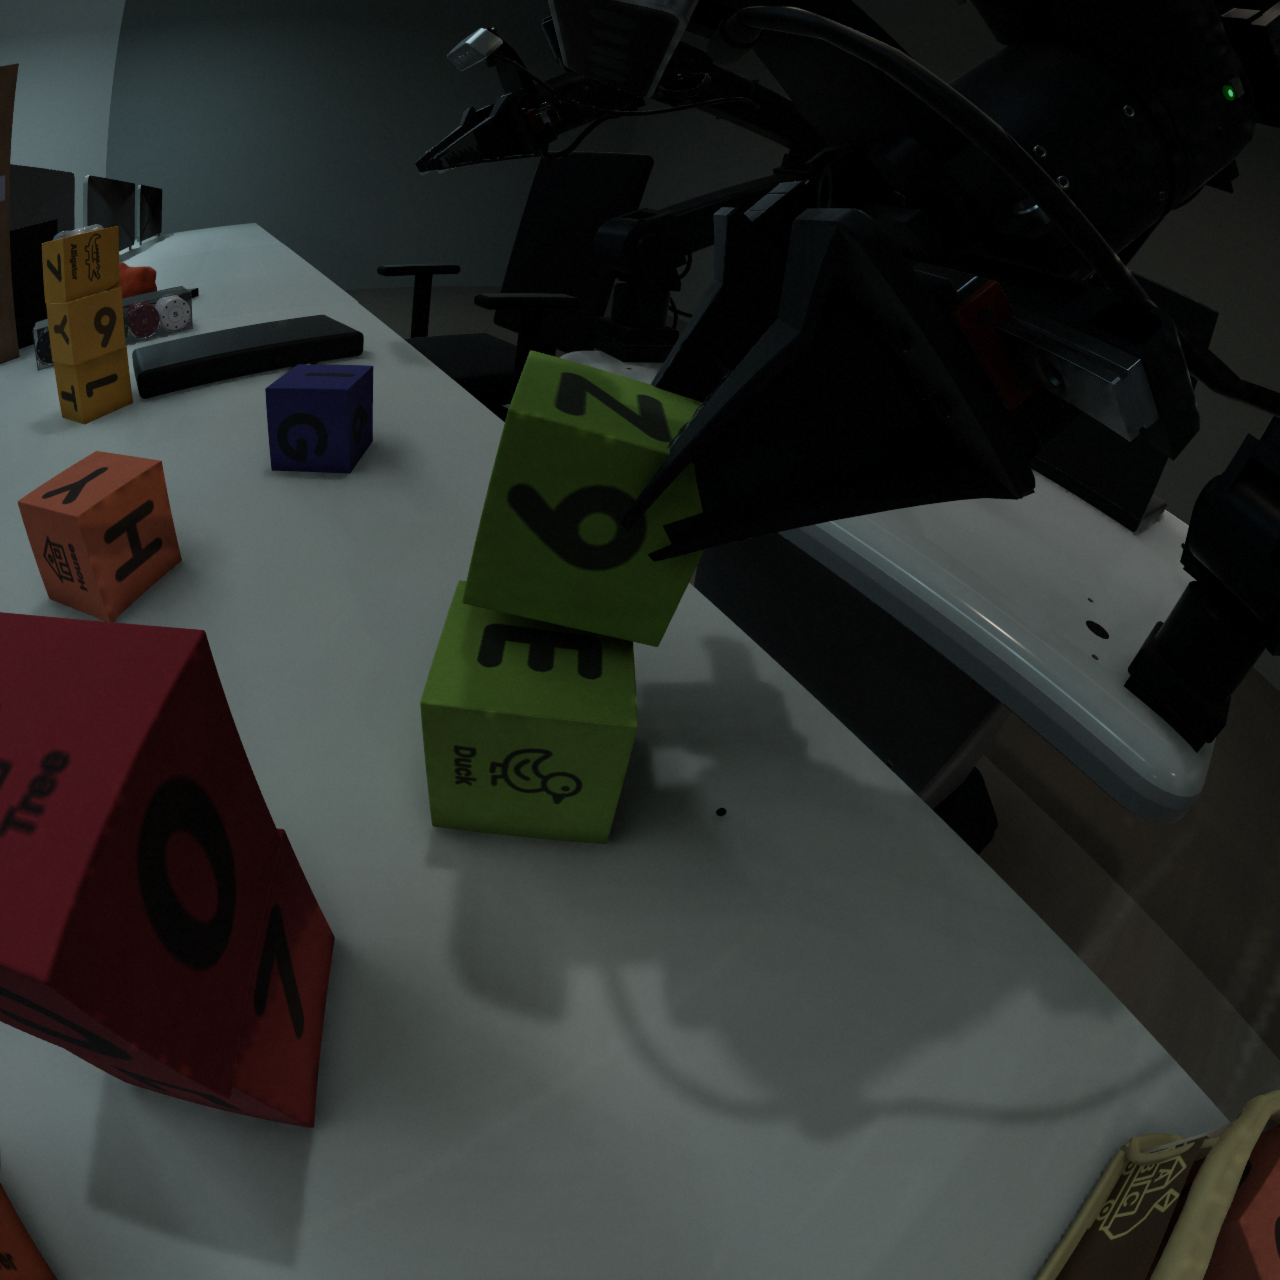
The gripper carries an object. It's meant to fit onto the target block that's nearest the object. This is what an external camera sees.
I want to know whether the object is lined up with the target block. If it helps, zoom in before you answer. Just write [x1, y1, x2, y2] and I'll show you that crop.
[190, 180, 810, 800]
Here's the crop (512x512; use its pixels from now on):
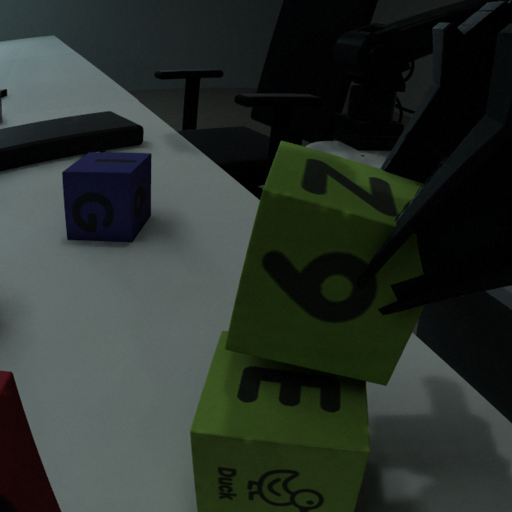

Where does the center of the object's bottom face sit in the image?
(309, 321)

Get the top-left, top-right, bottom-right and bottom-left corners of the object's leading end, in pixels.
(246, 268), (374, 301), (386, 386), (224, 350)

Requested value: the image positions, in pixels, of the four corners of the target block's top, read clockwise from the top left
(221, 328), (365, 346), (370, 452), (187, 430)

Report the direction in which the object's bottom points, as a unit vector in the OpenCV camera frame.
[-0.33, 0.74, 0.59]

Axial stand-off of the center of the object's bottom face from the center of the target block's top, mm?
8.7 mm

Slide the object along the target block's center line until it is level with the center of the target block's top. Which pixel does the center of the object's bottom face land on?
(306, 343)

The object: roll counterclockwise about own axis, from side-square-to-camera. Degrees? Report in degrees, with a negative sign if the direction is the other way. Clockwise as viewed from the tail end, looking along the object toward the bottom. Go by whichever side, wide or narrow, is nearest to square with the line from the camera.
8.7

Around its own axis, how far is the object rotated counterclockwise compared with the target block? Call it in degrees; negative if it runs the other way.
2.3

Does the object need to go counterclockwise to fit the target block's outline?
No

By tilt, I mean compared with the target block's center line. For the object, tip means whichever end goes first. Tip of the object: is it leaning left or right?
Left.

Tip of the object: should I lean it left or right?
Right.

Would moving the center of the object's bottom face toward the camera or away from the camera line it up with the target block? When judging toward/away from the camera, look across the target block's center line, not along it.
Toward

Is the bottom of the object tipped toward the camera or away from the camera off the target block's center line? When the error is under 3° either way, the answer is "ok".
ok

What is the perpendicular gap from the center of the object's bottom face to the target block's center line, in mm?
23.0 mm
